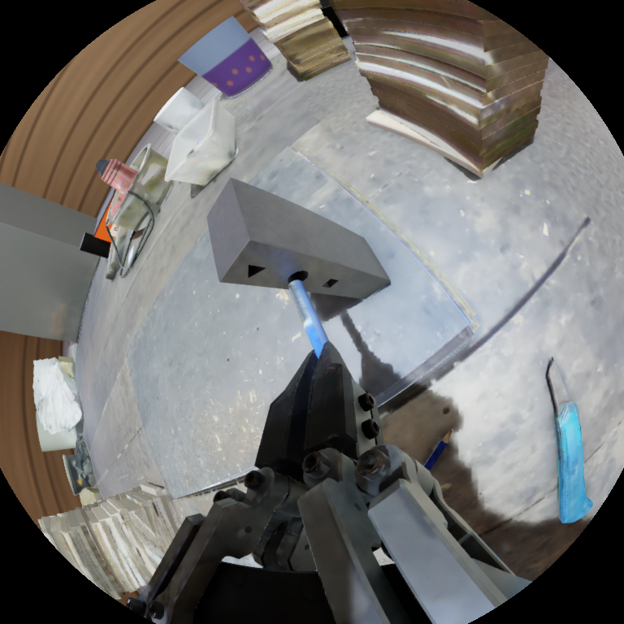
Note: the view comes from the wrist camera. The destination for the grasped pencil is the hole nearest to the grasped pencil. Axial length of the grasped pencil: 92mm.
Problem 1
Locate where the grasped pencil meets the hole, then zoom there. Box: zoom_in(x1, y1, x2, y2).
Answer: zoom_in(240, 240, 340, 340)
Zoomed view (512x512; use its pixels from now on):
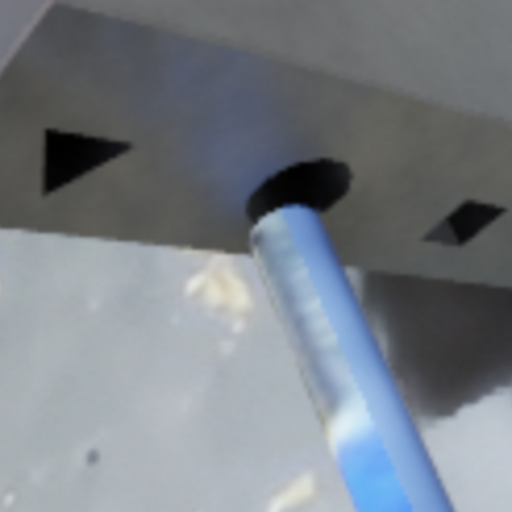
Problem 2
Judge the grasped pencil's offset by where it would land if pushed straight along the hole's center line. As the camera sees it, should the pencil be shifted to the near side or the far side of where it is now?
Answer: the near side
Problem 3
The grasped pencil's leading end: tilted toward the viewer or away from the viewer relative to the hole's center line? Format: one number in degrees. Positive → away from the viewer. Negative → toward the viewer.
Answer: 14
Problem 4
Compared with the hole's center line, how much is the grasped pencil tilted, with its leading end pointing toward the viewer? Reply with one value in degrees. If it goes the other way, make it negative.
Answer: -14
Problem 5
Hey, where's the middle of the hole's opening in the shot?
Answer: (299, 194)
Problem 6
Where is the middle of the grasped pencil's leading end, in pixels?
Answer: (285, 234)
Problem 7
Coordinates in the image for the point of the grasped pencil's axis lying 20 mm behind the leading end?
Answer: (346, 374)
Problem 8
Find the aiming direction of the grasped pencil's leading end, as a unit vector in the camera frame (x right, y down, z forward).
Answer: [-0.34, -0.75, 0.56]
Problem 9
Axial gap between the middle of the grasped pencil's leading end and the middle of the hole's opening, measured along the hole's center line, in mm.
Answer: 1.7 mm
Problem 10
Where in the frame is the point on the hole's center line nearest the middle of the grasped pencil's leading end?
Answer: (304, 207)
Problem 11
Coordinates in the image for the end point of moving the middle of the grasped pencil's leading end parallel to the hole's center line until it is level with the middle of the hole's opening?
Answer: (280, 221)
